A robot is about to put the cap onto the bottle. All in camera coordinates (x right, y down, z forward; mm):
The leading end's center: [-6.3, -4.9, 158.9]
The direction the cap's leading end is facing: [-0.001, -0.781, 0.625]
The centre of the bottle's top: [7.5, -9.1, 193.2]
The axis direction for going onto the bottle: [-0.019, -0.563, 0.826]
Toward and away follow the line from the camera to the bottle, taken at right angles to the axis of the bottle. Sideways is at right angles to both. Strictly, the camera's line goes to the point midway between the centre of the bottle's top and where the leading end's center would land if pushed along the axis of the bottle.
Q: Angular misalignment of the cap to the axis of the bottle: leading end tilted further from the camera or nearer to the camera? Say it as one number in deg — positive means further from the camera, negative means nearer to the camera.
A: -17.1

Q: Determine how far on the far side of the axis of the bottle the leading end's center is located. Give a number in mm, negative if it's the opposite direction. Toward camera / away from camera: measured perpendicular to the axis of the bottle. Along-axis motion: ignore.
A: -16

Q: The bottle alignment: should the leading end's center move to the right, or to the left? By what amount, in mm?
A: 14 mm right

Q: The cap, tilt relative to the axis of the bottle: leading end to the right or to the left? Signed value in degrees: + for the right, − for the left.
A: +1.6
